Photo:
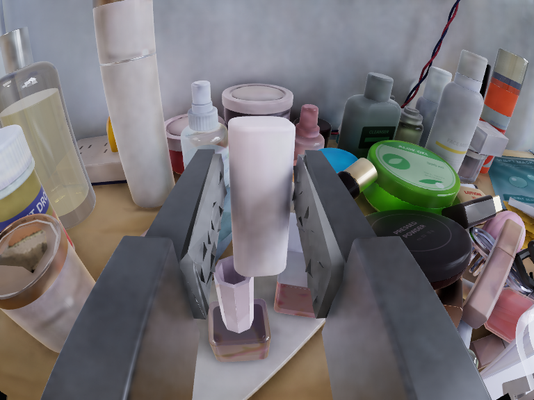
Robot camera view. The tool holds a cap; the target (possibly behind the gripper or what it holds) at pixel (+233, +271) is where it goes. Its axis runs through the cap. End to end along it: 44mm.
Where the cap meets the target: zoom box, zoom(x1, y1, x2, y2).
zoom(150, 100, 390, 340)
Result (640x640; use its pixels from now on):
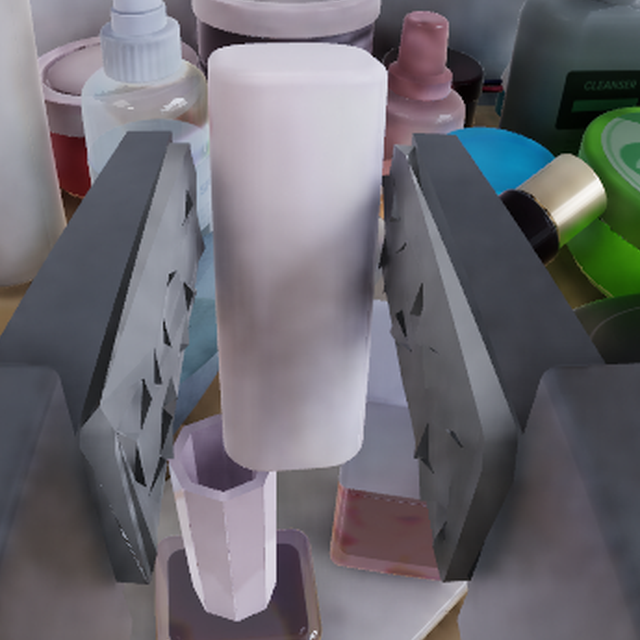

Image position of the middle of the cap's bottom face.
x=290, y=425

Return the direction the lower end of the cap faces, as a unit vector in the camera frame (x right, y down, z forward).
[-0.02, 0.89, 0.45]

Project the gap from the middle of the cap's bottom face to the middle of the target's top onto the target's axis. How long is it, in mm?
9.1 mm

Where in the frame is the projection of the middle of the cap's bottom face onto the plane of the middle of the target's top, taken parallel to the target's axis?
x=289, y=468

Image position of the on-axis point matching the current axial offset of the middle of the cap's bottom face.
x=217, y=412

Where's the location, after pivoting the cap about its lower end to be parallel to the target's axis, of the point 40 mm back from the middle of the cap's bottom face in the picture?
x=299, y=125

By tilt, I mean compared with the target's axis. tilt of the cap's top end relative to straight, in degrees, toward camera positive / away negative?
-12°

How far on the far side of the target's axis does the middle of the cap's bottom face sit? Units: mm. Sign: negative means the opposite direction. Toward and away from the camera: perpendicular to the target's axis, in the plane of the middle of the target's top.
-2.3

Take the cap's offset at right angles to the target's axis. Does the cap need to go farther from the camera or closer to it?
Farther from the camera, by 2.3 mm.

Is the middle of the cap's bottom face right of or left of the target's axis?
Right

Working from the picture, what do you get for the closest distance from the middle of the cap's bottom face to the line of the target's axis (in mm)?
9.0 mm
